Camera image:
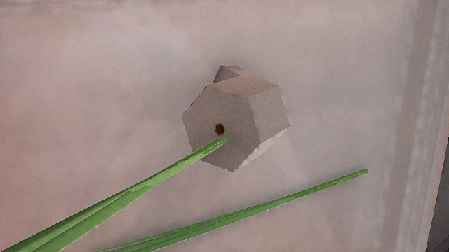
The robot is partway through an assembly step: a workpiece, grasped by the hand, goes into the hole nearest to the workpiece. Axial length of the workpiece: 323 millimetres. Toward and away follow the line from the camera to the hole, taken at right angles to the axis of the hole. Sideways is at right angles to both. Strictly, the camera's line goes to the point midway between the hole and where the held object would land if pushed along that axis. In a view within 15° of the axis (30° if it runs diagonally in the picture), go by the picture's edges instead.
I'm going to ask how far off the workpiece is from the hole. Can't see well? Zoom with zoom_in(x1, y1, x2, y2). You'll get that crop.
zoom_in(180, 90, 280, 190)
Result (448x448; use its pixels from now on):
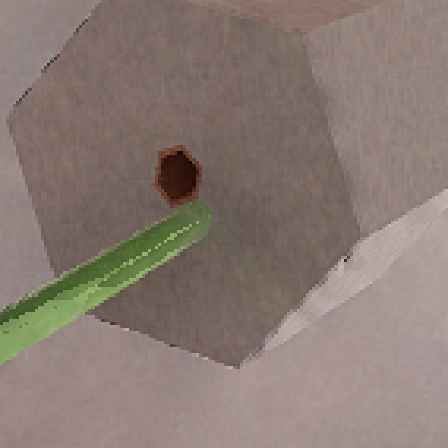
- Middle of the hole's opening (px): [177, 176]
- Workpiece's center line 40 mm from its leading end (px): [19, 320]
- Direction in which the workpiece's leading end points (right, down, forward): [0.35, -0.18, 0.92]
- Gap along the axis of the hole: 1 mm
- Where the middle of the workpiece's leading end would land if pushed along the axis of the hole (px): [204, 215]
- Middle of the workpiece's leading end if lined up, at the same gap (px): [173, 178]
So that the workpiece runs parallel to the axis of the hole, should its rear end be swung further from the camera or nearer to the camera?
Further
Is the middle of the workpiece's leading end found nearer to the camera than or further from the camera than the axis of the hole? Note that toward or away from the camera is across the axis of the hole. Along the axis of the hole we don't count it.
Nearer
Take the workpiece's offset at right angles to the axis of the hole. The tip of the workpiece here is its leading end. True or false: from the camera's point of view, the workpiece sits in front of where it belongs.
True
